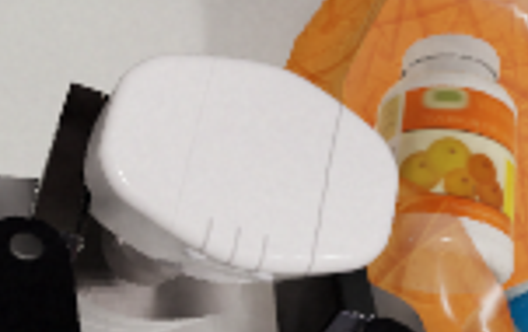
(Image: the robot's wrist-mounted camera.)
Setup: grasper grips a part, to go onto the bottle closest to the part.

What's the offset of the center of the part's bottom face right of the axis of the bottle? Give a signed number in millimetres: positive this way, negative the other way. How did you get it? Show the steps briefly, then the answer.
Leading end at [215, 189], bottle at [162, 228]
Gap along the axis ≈ 17.4 mm
Pushed straight on, it lands at [181, 216]
Its miss has a component of 18.1 px right
Scale that way ≈ 4.98 px/mm
Offset = 18.1 / 4.98 = 3.6 mm
Answer: 3.6

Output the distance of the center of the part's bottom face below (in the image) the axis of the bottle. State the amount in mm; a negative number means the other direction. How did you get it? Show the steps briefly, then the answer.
Leading end at [215, 189], bottle at [162, 228]
Gap along the axis ≈ 17.4 mm
Pushed straight on, it lands at [181, 216]
Its miss has a component of 14.4 px up in the image
Scale that way ≈ 5.03 px/mm
Offset = 14.4 / 5.03 = 2.9 mm
Answer: -2.9

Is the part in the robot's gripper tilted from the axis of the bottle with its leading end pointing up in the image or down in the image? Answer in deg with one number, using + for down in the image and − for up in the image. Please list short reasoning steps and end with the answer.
Leading end at [215, 189]
20 mm back along its center line: [262, 163]
If it were straight, that would be at [268, 148]
The difference has a component of 15.8 px down in the image
At about 6.42 px/mm, that's 15.8 / 6.42 = 2.5 mm
Its tail end leans asin(2.5 / 20) = 7° that way, so its leading end points up in the image
Answer: -7

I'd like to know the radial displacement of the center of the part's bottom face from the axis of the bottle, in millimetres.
4.6 mm
